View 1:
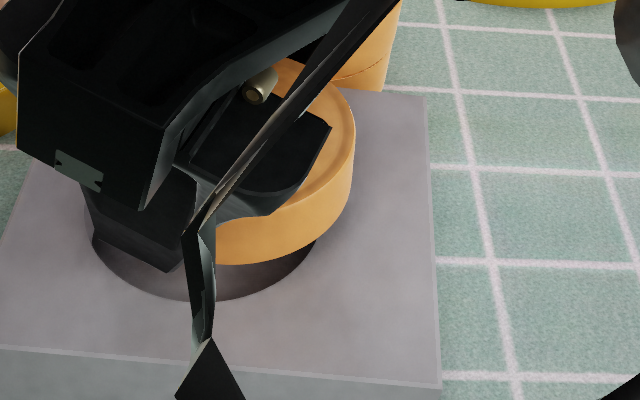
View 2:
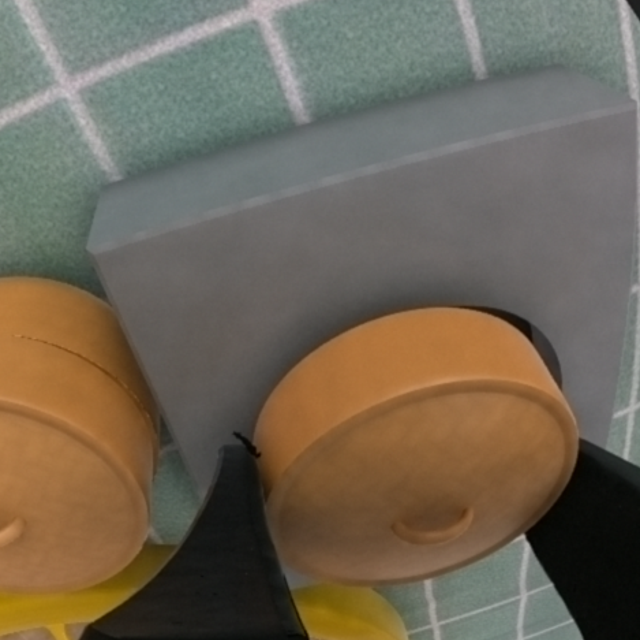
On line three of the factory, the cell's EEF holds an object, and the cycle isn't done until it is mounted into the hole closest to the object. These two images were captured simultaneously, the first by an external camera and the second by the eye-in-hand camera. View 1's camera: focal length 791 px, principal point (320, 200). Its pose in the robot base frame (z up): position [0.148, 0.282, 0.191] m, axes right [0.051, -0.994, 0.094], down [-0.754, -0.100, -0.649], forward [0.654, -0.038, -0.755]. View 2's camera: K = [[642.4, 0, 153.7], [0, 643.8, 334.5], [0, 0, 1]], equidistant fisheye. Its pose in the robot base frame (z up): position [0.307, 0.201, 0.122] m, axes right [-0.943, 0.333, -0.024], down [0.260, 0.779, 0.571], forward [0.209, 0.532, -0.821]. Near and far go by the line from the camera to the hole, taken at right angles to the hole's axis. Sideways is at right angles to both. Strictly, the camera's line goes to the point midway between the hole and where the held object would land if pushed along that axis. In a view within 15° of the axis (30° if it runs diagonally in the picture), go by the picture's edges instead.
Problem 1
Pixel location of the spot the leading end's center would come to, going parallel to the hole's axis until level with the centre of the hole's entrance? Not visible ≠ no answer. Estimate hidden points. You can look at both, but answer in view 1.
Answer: (236, 186)

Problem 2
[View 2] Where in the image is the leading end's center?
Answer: (404, 432)

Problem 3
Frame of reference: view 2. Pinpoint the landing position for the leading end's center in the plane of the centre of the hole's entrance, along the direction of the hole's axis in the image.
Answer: (398, 415)

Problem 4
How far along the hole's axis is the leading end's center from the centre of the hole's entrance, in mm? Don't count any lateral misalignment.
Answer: 5.1 mm

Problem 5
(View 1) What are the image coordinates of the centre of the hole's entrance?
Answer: (205, 203)

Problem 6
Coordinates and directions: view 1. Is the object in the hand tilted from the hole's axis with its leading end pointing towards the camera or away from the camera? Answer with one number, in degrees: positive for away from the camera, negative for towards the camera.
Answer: -2

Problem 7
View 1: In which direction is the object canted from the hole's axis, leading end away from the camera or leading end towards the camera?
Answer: towards

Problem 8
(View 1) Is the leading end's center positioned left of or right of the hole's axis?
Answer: right

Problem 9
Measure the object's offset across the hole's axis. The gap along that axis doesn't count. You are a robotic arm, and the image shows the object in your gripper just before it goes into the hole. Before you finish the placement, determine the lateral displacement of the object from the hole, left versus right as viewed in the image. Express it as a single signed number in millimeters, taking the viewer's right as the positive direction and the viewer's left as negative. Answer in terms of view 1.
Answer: +8.3 mm

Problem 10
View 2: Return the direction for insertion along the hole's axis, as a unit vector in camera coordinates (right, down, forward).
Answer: [0.02, -0.57, 0.82]

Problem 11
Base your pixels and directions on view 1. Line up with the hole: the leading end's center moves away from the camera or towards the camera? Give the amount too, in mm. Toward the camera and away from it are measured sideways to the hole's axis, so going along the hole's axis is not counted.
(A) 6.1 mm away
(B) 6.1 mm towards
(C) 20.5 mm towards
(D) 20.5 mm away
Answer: B

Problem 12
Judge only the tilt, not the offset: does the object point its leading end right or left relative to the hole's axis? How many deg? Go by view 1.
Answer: 3° right

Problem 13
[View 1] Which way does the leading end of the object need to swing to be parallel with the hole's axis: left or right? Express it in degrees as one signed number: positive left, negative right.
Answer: 3

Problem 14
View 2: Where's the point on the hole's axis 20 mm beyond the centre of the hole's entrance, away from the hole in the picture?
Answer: (461, 501)

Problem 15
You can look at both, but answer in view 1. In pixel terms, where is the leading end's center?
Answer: (236, 173)

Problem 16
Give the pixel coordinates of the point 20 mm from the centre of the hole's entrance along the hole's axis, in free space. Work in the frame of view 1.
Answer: (204, 151)

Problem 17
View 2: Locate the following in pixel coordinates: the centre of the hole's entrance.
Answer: (432, 431)

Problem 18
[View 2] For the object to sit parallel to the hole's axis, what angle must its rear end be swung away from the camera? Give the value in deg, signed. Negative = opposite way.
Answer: -3

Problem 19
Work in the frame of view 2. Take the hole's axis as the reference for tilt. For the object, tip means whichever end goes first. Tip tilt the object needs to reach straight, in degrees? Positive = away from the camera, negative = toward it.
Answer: +3°

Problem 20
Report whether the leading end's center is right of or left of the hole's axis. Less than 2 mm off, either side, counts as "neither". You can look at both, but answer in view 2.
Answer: left
